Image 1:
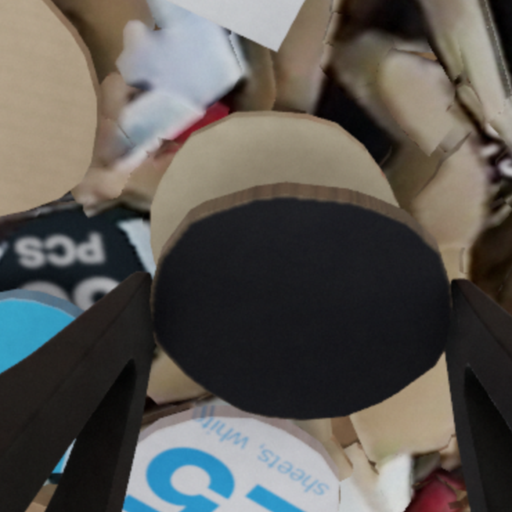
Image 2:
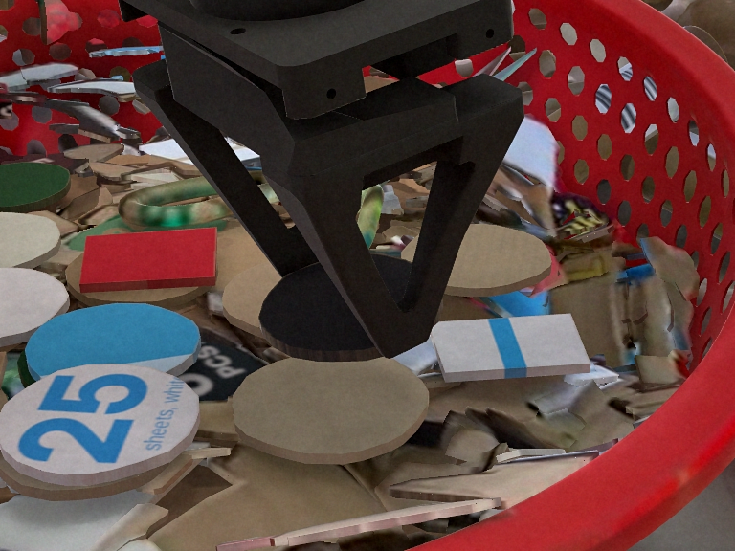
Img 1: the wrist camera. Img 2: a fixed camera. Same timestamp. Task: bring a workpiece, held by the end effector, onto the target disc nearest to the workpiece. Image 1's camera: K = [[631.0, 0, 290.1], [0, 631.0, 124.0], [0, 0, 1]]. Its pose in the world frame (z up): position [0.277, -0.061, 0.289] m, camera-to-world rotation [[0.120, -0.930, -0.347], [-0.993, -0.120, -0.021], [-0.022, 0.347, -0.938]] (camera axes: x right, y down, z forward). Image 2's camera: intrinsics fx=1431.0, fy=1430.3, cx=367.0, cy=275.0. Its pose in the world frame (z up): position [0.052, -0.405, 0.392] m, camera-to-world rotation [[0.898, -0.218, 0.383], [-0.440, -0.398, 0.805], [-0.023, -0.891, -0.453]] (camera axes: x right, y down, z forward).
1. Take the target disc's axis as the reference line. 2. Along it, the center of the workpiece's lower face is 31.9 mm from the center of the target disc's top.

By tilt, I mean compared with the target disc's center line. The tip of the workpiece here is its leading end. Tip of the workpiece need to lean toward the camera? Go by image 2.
Yes
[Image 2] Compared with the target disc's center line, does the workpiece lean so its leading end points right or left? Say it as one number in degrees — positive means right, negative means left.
6
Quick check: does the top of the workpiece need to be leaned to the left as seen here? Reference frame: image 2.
No.
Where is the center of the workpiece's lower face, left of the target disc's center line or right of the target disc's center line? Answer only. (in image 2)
Right
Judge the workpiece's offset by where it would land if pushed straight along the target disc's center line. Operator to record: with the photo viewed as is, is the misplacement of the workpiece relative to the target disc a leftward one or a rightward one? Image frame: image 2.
Rightward
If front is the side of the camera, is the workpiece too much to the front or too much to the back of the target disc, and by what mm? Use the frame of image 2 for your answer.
Too much to the front, 3 mm.
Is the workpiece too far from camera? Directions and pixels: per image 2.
No
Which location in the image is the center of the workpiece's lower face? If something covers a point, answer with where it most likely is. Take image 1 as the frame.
[300, 303]
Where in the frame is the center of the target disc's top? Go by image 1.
[273, 236]
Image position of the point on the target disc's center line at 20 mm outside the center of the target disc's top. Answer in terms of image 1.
[268, 287]
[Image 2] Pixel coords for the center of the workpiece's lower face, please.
[351, 310]
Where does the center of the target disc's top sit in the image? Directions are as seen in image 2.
[329, 398]
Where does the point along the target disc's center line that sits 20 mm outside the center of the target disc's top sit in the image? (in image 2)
[327, 341]
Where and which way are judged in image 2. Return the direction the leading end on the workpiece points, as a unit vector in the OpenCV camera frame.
[0.12, 0.86, 0.50]
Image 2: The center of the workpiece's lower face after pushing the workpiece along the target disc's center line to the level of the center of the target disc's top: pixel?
[354, 403]
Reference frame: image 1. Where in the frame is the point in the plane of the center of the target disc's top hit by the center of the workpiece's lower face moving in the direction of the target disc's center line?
[301, 218]
